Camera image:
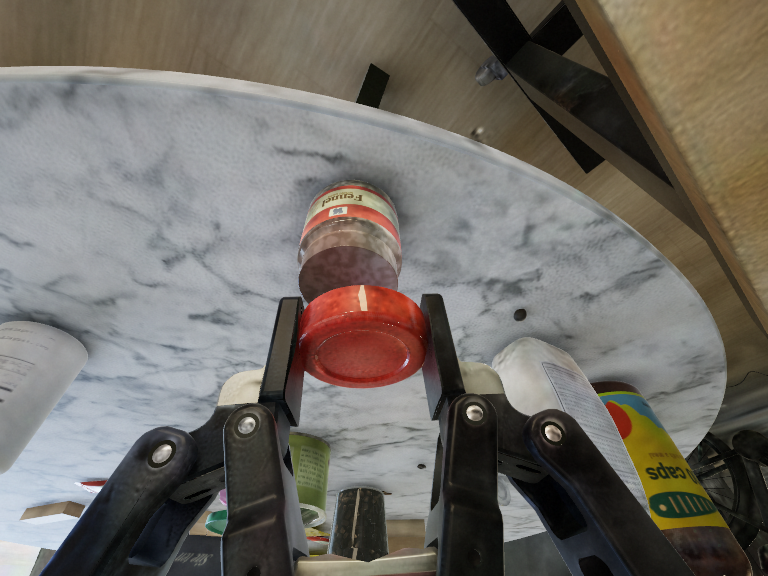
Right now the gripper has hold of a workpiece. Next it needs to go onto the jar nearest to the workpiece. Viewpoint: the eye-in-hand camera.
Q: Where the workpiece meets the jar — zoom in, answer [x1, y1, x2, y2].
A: [240, 240, 450, 450]
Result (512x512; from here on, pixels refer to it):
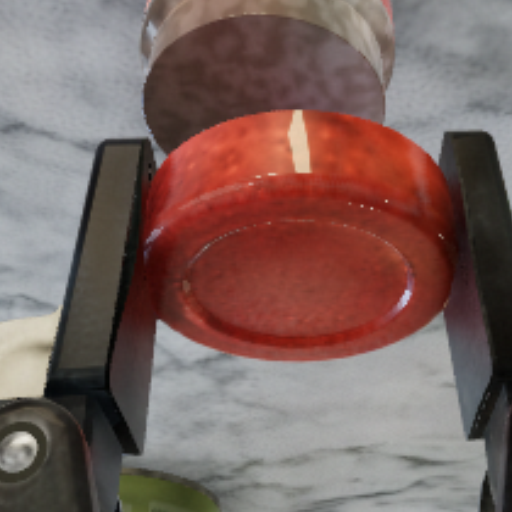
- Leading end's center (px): [300, 213]
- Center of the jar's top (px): [264, 113]
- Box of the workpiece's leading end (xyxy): [148, 109, 450, 293]
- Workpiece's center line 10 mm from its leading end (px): [300, 271]
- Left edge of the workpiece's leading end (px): [148, 210]
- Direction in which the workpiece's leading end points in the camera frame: [-0.04, -0.73, 0.69]
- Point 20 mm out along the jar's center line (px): [259, 205]
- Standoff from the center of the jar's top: 21 mm
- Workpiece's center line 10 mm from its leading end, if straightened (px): [300, 269]
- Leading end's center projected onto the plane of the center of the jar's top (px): [301, 113]

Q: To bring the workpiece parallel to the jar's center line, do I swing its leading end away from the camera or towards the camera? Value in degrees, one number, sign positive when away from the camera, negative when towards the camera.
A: 3

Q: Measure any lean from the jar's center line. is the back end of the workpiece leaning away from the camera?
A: yes
